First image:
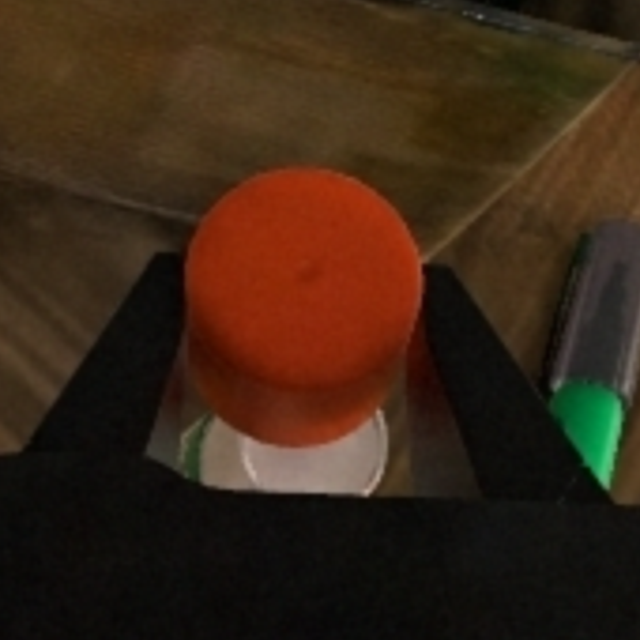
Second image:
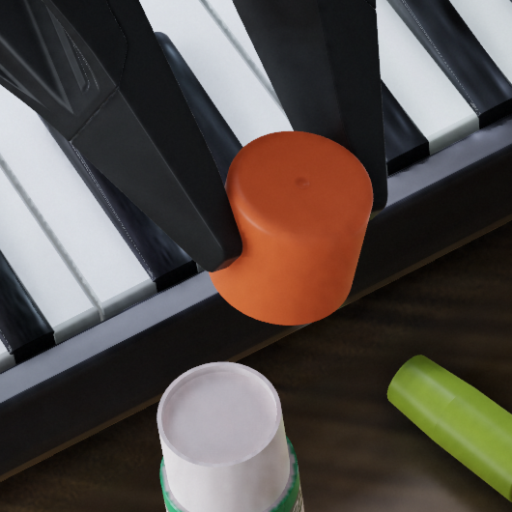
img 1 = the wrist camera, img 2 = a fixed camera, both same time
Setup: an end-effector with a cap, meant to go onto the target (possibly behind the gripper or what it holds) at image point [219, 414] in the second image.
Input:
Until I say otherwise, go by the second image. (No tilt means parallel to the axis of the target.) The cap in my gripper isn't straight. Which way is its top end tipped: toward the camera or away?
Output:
Away from the camera.

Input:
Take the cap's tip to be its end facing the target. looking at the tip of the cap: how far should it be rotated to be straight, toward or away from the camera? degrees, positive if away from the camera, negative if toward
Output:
+3.9°

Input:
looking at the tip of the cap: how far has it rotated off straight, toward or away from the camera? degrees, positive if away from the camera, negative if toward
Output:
-3.9°

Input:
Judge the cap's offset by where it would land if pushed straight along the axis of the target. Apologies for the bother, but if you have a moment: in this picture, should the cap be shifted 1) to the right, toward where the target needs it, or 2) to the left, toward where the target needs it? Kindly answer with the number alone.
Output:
2

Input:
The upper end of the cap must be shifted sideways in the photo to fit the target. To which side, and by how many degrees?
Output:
Left, 14.6°

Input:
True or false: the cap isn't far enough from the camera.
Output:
False

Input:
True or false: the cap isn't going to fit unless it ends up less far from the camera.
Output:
True

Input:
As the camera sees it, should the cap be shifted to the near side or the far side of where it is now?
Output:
the near side
